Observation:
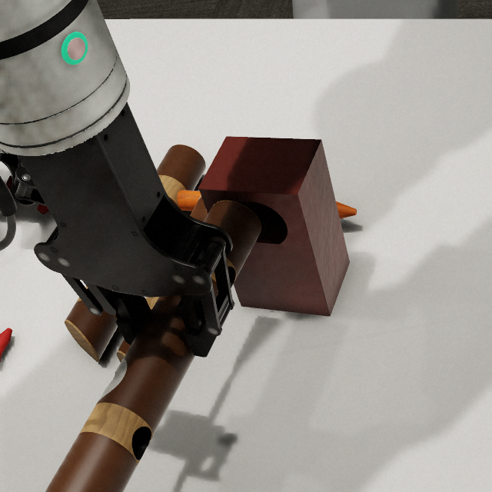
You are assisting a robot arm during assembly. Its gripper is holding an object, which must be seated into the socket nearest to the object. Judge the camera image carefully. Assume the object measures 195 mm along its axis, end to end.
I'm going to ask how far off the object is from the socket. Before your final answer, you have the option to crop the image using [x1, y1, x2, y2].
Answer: [110, 150, 350, 390]
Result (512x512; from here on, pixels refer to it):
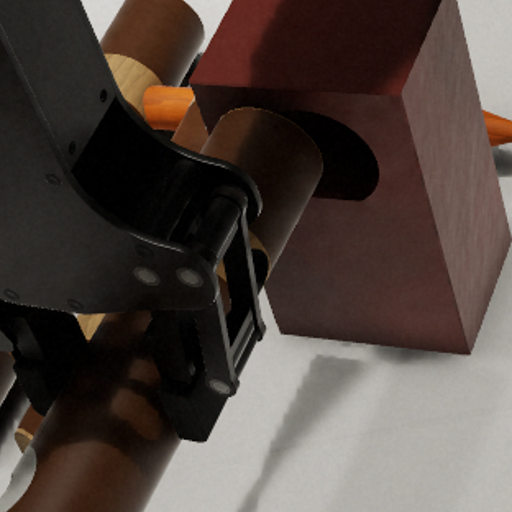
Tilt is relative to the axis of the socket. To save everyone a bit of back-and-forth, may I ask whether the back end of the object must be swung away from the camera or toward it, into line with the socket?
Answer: Toward
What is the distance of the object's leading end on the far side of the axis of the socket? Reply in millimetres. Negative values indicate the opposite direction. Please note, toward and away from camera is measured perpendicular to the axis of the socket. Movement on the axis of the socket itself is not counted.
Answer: -0.6
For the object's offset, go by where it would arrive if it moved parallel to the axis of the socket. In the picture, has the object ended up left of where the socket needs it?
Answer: Yes
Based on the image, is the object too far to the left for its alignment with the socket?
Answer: Yes
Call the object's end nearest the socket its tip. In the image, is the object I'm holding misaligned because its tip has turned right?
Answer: Yes
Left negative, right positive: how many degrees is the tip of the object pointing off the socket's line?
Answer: 2°
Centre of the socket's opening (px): [316, 159]
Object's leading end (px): [268, 150]
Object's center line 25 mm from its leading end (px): [230, 220]
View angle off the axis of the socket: 50 deg
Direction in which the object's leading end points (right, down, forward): [0.38, -0.71, 0.60]
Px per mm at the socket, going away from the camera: 2.5
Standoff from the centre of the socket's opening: 4.9 mm
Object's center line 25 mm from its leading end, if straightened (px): [234, 220]
